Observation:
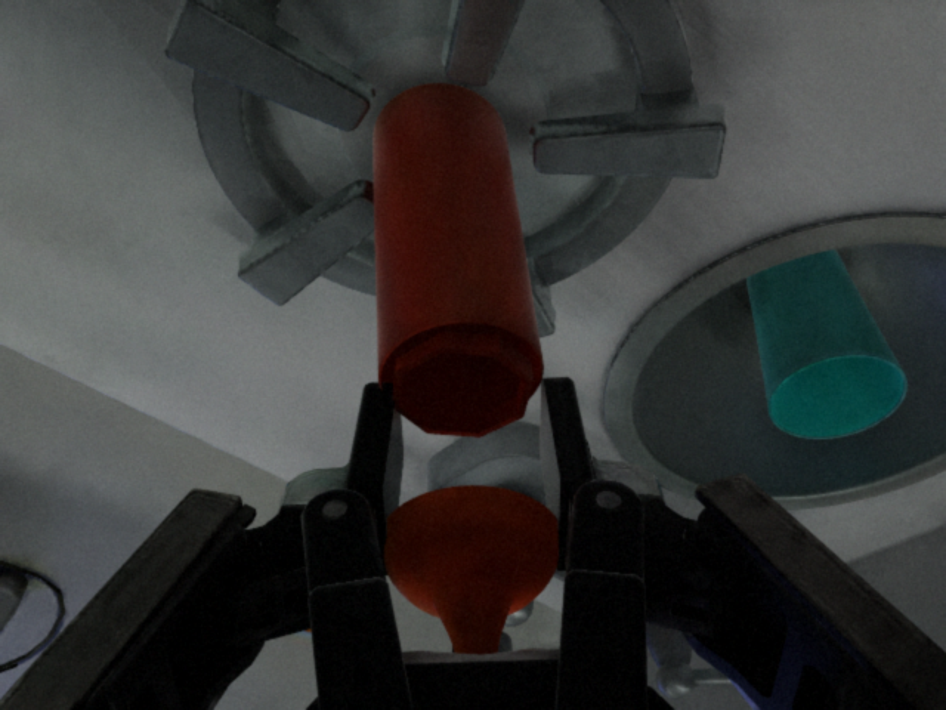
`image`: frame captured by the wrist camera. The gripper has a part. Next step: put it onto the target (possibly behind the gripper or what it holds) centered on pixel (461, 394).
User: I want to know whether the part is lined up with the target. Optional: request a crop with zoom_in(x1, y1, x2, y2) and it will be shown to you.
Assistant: zoom_in(270, 220, 720, 670)
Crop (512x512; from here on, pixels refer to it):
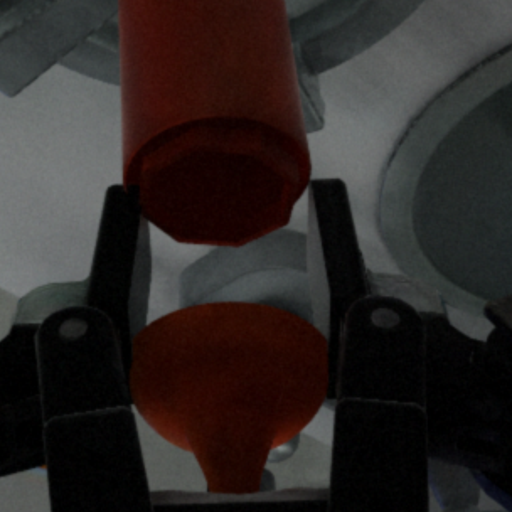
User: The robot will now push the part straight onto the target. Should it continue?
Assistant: Not yet. Swing the part's back end 4° further from the camera, pivoting on its leading end. Shift the part 11.1 mm nearer to the camera. Then push it straight on.
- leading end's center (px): [228, 363]
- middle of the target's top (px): [217, 198]
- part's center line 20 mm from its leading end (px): [228, 471]
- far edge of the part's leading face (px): [228, 420]
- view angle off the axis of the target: 51°
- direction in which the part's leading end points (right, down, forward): [0.00, -0.69, 0.72]
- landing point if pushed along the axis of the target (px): [227, 236]
